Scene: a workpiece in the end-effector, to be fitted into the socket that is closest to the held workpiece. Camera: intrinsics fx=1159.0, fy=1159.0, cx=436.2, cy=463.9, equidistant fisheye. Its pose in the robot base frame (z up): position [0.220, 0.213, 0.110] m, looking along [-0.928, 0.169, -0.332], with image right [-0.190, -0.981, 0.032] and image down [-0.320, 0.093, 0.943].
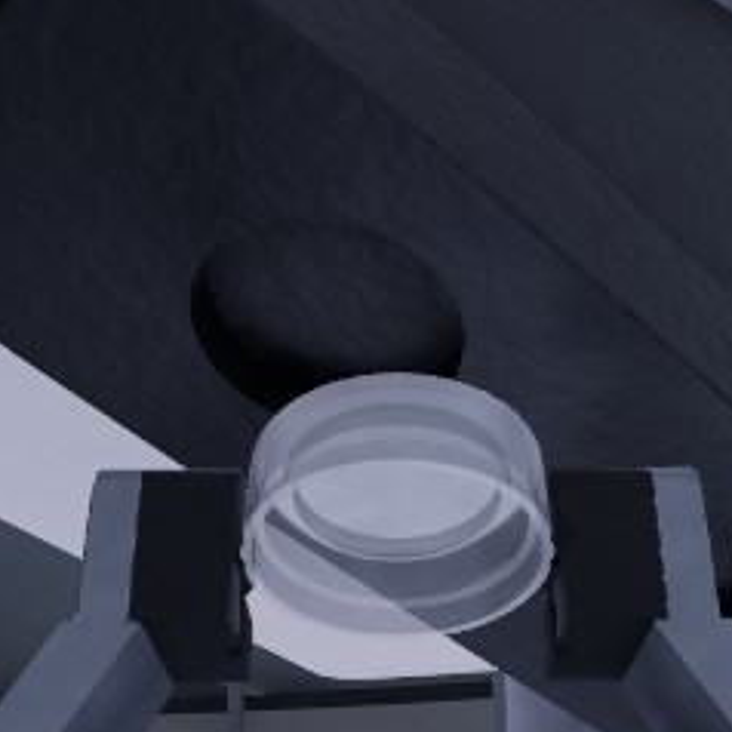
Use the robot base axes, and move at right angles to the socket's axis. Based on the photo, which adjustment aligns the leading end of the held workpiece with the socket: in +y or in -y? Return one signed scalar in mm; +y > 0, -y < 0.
9.9
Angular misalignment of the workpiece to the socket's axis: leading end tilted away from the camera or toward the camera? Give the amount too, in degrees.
toward, 1°
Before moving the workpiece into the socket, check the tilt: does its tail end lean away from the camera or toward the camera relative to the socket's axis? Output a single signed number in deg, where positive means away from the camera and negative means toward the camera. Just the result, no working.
1
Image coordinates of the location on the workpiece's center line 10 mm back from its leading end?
[397, 544]
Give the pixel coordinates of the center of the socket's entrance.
[324, 330]
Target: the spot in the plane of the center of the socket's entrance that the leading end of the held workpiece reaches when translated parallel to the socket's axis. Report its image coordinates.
[419, 372]
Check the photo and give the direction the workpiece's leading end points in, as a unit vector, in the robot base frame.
[-0.33, 0.06, -0.94]
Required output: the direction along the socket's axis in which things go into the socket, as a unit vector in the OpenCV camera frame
[0.15, -0.72, 0.68]
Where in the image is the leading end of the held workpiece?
[396, 469]
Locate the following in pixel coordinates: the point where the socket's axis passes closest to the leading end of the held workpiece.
[292, 424]
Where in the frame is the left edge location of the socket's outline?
[190, 292]
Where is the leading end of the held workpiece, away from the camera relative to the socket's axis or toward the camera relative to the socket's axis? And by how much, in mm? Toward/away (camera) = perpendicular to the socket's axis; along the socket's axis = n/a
away, 2.3 mm
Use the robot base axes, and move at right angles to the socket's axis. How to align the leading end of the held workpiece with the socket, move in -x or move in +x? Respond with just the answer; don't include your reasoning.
+x
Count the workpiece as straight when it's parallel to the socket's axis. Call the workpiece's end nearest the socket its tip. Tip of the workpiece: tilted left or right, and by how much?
Left by 10°
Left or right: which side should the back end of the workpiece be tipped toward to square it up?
Left
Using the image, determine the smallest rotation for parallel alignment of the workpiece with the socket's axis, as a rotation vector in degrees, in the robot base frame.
[-8, 6, 3]
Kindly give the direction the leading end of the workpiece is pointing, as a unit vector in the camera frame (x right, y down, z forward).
[-0.02, -0.77, 0.63]
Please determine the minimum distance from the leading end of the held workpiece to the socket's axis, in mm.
12.3 mm
